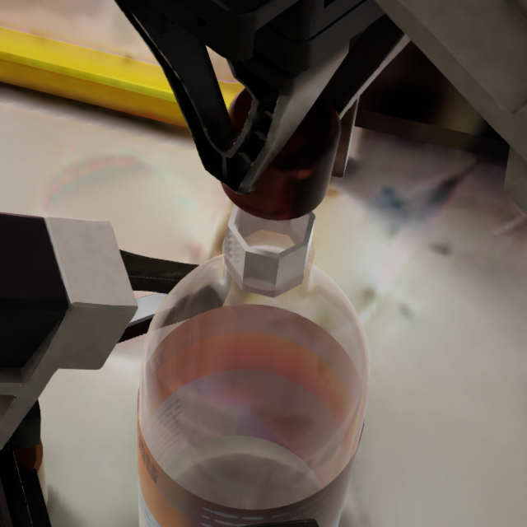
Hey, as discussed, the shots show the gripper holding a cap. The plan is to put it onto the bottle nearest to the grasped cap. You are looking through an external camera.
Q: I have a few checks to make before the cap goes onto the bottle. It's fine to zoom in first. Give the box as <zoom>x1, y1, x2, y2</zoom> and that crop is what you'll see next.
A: <zoom>160, 50, 370, 260</zoom>
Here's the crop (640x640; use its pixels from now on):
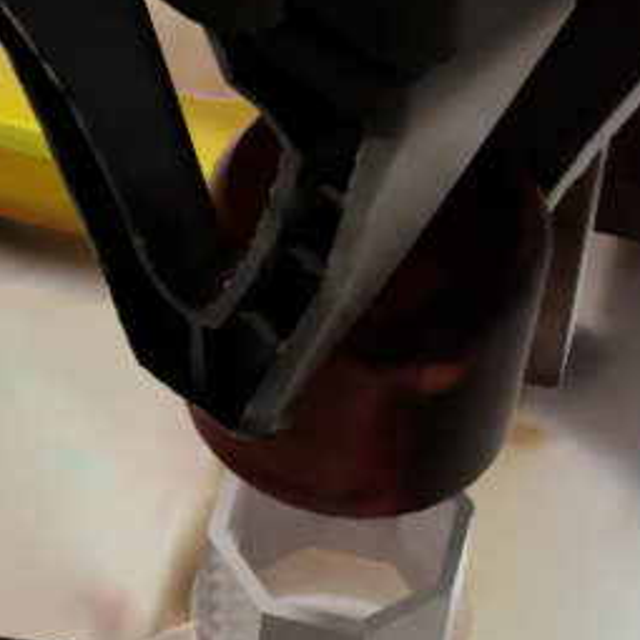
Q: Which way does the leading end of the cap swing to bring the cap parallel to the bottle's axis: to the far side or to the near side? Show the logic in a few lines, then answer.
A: If it were straight, the cap would be seen about 33° from end-on
It's seen about 38° from end-on
Its upper end leans 38 - 33 = 5° to the far side, so its leading end points to the near side
Final answer: far side
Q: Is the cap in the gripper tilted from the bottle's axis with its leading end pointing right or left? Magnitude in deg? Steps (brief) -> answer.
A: Leading end at x=348, y=381
10 mm back along its center line: x=363, y=306
If it were straight, that would be at x=355, y=313
The difference has a component of 7.0 px right
At about 12.48 px/mm, that's 7.0 / 12.48 = 0.6 mm
Its upper end leans asin(0.6 / 10) = 3° that way, so its leading end points left
Final answer: left, 3 deg
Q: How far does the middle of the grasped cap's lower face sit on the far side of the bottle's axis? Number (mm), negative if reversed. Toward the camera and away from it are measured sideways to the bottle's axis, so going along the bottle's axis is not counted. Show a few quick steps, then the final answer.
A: Leading end at x=348, y=381, bottle at x=342, y=520
Gap along the axis ≈ 14.6 mm
Pushed straight on, it lands at x=337, y=476
Its miss has a component of 42.9 px to the far side
Scale that way ≈ 10.12 px/mm
Offset = 42.9 / 10.12 = 4.2 mm
Final answer: +4.2
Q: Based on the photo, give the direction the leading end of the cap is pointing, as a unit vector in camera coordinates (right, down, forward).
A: [-0.12, 0.56, 0.82]
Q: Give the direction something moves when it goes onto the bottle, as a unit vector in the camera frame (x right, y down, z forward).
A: [-0.06, 0.51, 0.86]
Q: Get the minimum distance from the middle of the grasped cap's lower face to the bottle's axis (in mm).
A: 4.3 mm
